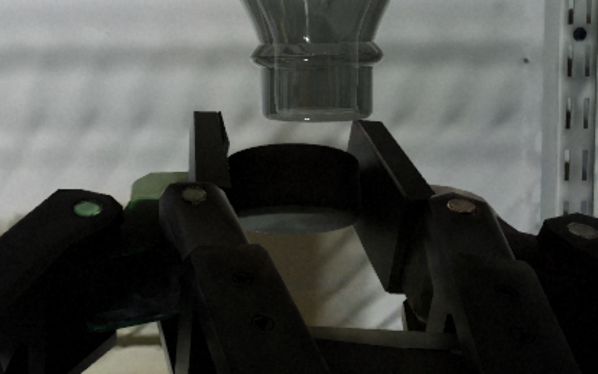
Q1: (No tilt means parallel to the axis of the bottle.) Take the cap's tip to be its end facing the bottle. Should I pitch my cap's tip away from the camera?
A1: No.
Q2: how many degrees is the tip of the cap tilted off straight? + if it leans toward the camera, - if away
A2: -27°
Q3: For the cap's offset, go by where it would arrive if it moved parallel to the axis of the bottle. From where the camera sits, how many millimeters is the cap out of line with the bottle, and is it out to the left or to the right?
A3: 5.6 mm, to the left
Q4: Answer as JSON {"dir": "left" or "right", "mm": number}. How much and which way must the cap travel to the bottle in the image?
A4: {"dir": "right", "mm": 5.6}
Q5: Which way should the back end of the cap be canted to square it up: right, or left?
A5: It should be canted left.
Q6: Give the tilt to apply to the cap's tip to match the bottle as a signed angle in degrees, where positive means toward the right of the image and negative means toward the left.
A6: +2°
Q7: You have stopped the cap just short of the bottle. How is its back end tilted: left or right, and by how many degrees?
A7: Right, 2°
